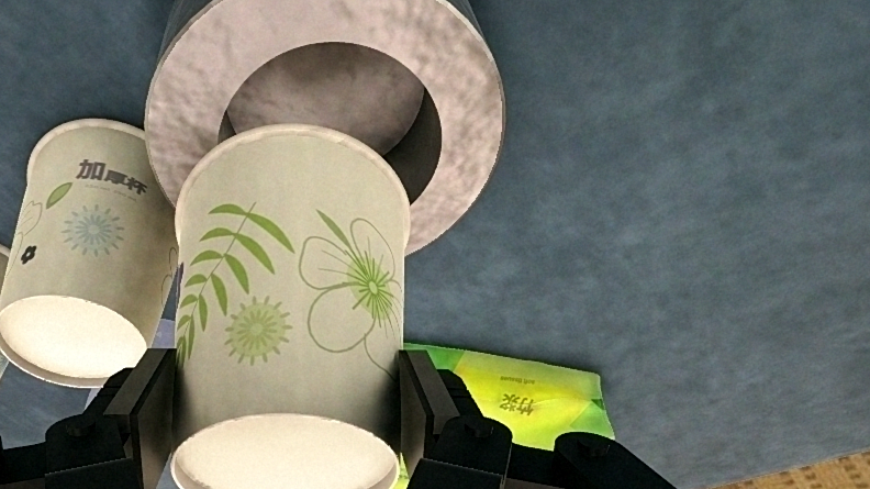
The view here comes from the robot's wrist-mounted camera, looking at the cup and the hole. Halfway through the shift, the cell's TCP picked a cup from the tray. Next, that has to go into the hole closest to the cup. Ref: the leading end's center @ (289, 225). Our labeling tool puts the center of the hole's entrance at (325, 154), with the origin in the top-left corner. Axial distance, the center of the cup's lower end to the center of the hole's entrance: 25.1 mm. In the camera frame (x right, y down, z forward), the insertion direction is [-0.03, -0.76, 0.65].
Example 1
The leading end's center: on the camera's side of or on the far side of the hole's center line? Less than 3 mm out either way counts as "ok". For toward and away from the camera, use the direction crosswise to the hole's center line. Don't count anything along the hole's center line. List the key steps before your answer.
Leading end at (289, 225), hole at (325, 154)
Gap along the axis ≈ 25.1 mm
Pushed straight in, it lands at (289, 177)
Its miss has a component of 21.5 px away from the camera
Scale that way ≈ 2.44 px/mm
Offset = 21.5 / 2.44 = 8.8 mm
Answer: Far side
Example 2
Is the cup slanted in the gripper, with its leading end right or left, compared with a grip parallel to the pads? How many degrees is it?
0 degrees
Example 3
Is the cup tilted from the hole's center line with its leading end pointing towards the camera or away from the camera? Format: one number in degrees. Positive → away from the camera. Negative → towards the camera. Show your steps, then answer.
If it were straight, the cup would be seen about 41° from end-on
It's seen about 41° from end-on
Its back end leans 41 - 41 = 0°
Answer: 0
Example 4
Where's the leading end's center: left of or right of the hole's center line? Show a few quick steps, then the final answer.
Leading end at (289, 225), hole at (325, 154)
Gap along the axis ≈ 25.1 mm
Pushed straight in, it lands at (289, 177)
Its miss has a component of 37.0 px left
Scale that way ≈ 2.95 px/mm
Offset = 37.0 / 2.95 = 12.5 mm
Answer: Left
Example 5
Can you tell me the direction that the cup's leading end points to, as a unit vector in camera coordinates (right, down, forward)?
[-0.01, -0.75, 0.66]
